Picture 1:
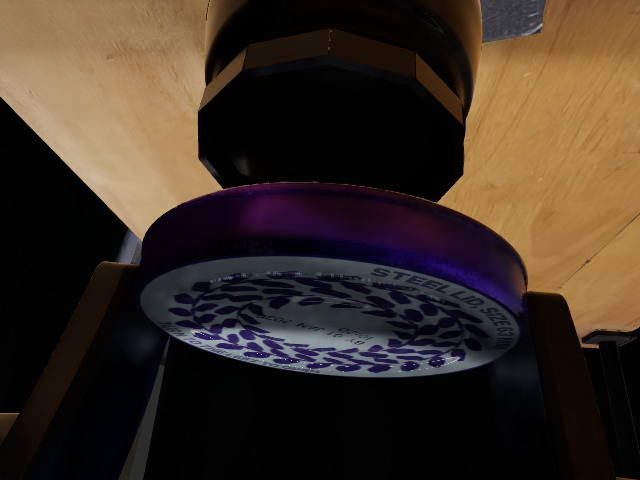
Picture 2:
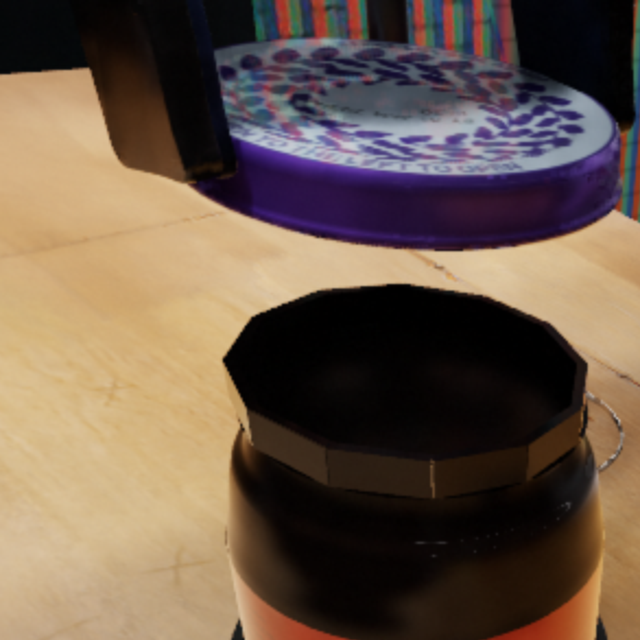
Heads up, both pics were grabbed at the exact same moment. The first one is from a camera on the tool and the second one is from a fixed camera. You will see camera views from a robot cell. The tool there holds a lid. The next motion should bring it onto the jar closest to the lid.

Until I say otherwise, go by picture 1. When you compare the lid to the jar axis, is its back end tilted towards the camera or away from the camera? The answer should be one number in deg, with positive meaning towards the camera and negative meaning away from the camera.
1

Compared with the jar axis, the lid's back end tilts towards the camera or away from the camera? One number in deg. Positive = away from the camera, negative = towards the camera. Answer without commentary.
-1

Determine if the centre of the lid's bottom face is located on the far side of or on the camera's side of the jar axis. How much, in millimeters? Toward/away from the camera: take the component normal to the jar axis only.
4.5 mm to the camera's side

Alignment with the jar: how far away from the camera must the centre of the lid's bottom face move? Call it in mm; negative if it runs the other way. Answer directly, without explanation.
4.5
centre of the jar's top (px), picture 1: [328, 166]
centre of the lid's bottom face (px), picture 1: [329, 288]
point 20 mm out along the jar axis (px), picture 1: [320, 244]
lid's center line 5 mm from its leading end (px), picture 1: [327, 314]
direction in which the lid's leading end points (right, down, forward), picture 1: [0.09, -0.87, 0.48]
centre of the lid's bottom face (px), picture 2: [408, 163]
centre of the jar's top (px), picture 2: [416, 361]
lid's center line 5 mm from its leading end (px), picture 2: [406, 129]
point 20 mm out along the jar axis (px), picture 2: [412, 248]
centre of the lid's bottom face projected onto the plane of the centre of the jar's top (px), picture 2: [414, 346]
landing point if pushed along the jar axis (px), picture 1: [340, 155]

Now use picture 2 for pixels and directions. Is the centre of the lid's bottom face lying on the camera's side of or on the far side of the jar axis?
far side

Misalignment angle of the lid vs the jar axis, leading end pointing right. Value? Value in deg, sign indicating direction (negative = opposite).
1

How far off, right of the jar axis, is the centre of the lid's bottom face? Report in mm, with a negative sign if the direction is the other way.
-0.2
